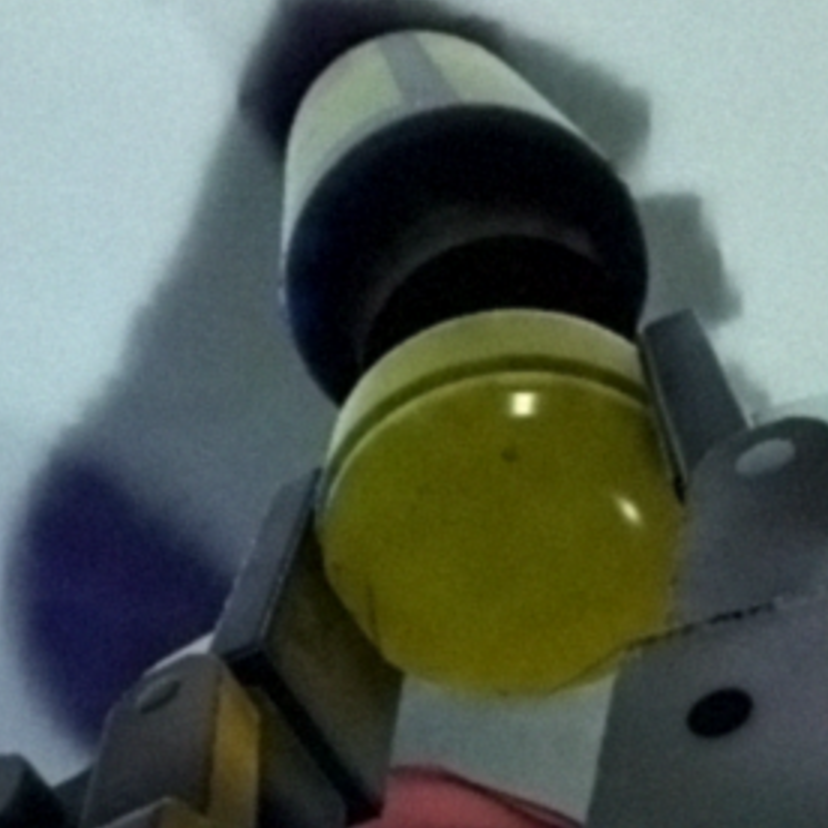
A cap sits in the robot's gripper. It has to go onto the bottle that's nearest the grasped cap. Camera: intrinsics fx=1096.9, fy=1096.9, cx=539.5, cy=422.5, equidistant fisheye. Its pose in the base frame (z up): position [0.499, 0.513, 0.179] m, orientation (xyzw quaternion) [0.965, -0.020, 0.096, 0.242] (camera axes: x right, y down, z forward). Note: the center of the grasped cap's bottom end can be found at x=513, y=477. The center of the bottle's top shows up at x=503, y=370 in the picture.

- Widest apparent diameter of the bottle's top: 284 px
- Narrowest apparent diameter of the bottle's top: 253 px
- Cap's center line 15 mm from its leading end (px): x=521, y=562
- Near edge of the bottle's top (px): x=457, y=243
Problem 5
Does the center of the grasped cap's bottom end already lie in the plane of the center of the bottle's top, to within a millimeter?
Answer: No
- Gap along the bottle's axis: 8.2 mm
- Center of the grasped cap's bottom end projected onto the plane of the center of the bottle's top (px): x=500, y=441
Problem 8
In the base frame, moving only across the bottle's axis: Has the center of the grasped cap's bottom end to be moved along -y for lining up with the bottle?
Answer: No
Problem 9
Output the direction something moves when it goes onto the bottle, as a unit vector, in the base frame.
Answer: [0.00, 0.00, -1.00]
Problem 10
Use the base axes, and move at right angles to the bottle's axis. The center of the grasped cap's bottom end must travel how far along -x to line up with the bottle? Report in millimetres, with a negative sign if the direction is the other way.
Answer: -0.4
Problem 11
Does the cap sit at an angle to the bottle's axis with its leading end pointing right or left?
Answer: Right
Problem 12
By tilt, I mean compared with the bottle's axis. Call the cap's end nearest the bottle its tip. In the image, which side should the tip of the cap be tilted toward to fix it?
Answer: Left
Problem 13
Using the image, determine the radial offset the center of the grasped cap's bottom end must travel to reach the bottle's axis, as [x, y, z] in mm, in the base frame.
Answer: [0.4, 8.9, 0.0]
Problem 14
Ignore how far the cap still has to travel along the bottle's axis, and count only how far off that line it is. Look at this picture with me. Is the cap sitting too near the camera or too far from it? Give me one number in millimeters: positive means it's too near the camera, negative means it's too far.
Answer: -8.4 mm
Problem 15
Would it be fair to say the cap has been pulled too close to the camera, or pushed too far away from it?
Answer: pushed
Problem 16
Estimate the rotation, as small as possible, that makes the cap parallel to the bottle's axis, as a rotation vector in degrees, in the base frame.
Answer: [-3, 7, 0]
